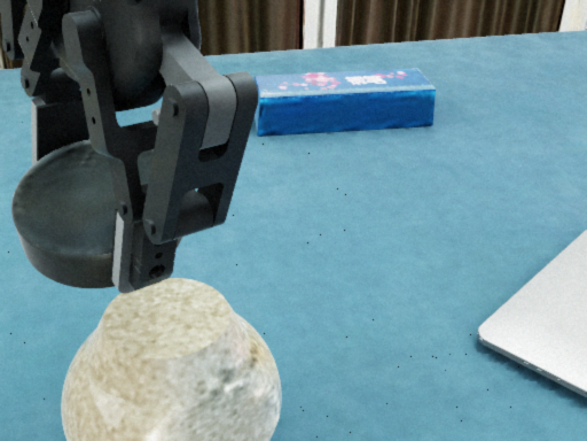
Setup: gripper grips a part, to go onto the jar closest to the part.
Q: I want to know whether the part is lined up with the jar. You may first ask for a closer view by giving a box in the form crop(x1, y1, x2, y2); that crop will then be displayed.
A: crop(0, 91, 350, 441)
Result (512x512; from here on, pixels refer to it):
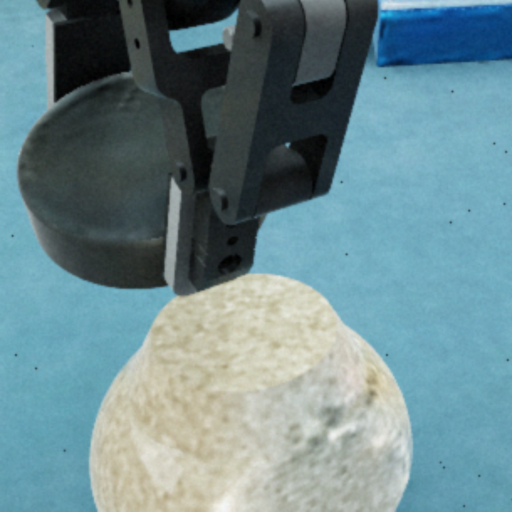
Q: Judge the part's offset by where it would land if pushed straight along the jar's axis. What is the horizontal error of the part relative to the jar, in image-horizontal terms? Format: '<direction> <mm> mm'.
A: left 21.5 mm
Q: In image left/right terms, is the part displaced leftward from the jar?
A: Yes
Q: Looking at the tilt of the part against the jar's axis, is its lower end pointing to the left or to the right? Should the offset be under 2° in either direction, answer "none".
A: Right
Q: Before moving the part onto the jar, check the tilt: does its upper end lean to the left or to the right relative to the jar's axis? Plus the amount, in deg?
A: 3° left
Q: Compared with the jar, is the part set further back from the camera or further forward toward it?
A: Further back
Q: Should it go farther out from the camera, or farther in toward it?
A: Farther in toward the camera, 12.1 mm.
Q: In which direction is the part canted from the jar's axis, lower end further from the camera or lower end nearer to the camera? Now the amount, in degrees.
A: 15° further
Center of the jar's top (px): [244, 328]
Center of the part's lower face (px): [153, 196]
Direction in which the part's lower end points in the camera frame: [-0.03, 0.68, 0.74]
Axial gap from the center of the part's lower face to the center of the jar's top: 41.1 mm
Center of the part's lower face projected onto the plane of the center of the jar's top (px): [168, 312]
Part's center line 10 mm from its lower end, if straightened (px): [149, 165]
